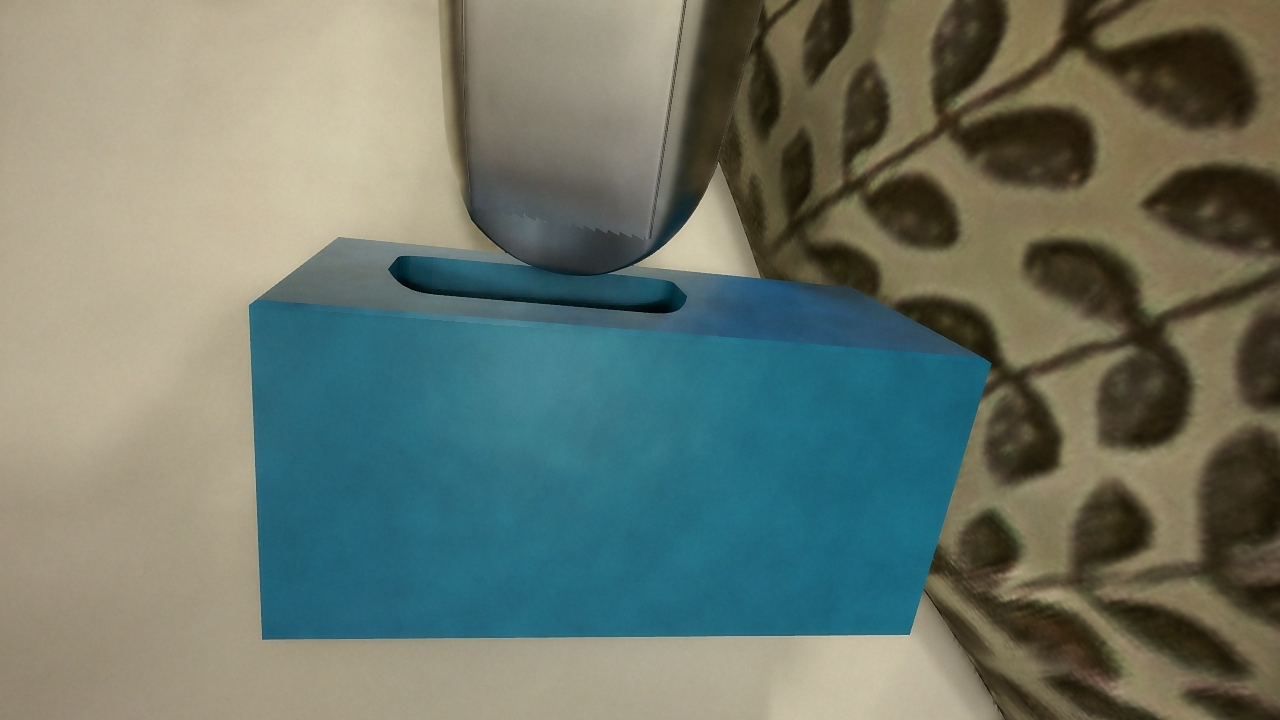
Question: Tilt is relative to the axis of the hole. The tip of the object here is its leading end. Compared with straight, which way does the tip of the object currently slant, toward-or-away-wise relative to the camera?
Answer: Away from the camera
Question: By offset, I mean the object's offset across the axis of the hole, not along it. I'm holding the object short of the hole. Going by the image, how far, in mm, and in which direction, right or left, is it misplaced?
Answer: 3.1 mm, right
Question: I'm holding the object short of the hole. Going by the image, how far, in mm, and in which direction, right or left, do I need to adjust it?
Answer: 3.1 mm, left
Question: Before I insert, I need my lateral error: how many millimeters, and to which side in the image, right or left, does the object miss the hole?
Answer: 3.1 mm, right
